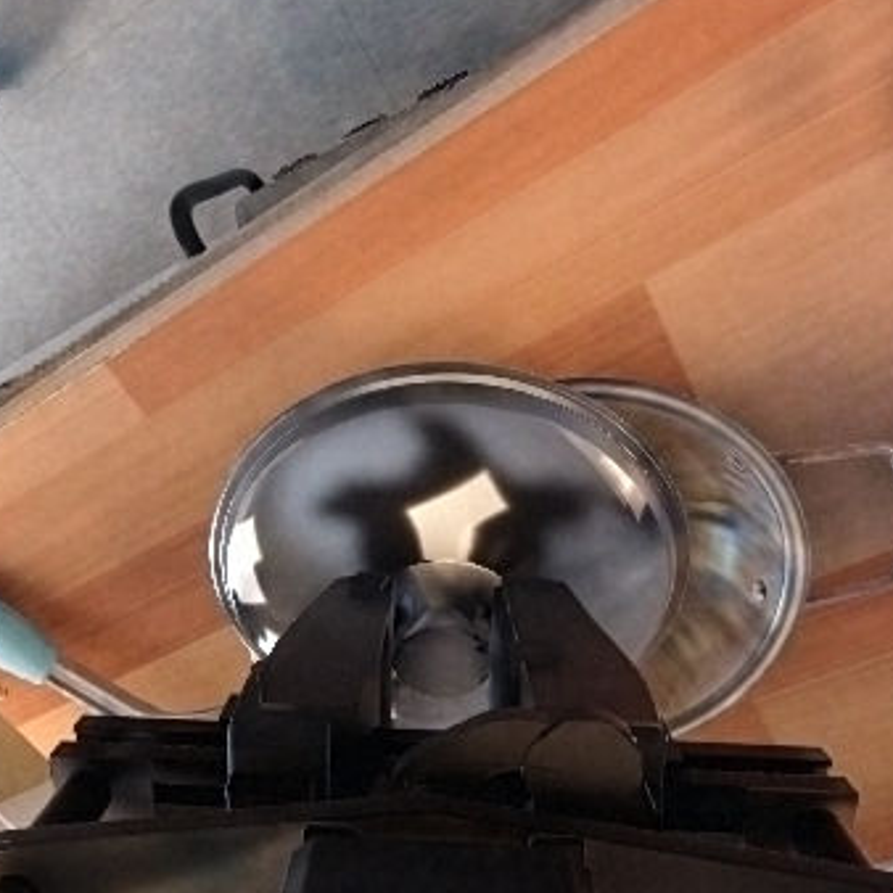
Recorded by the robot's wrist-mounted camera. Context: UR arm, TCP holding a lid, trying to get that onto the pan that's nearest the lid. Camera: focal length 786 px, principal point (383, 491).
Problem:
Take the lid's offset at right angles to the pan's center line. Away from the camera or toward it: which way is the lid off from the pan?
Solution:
toward

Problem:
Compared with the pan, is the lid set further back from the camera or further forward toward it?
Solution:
Further forward

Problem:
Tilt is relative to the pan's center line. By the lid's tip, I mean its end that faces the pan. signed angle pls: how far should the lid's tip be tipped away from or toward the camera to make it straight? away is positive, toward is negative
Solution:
+7°

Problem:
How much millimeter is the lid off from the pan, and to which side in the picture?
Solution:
25 mm to the left
